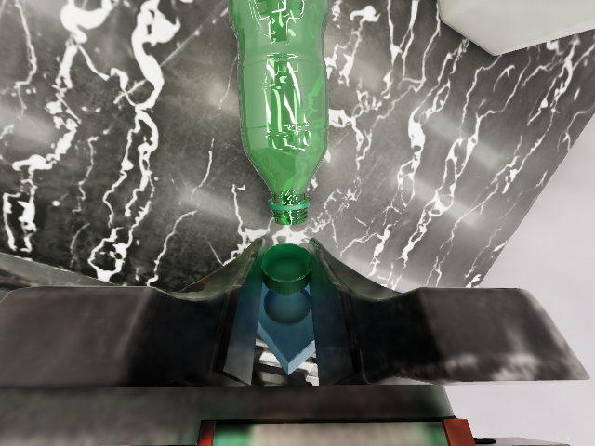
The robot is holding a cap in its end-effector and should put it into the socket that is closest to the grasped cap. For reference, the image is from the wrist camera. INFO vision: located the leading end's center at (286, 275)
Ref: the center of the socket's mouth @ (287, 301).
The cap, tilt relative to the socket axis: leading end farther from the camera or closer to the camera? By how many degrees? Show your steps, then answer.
If it were straight, the cap would be seen about 40° from end-on
It's seen about 38° from end-on
Its back end leans 40 - 38 = 2° closer to the camera, so its leading end points farther from the camera
Final answer: Farther, 2 degrees
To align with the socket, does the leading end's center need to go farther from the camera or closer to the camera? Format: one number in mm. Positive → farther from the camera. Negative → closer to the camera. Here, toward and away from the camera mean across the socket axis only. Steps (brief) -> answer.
Leading end at (286, 275), socket at (287, 301)
Gap along the axis ≈ 35.0 mm
Pushed straight in, it lands at (286, 308)
Its miss has a component of 6.5 px closer to the camera
Scale that way ≈ 1.25 px/mm
Offset = 6.5 / 1.25 = 5.2 mm
Final answer: +5.2
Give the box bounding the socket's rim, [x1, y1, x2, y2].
[263, 282, 311, 324]
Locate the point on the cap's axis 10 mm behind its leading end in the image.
(286, 264)
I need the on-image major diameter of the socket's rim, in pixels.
48 px
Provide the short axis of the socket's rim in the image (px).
42 px
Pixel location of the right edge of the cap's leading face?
(310, 274)
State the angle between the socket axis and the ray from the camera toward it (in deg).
34 degrees
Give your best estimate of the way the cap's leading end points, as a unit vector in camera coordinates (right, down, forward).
[-0.04, 0.78, 0.63]
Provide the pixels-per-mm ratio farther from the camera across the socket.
1.2
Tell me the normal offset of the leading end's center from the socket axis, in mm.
5.3 mm
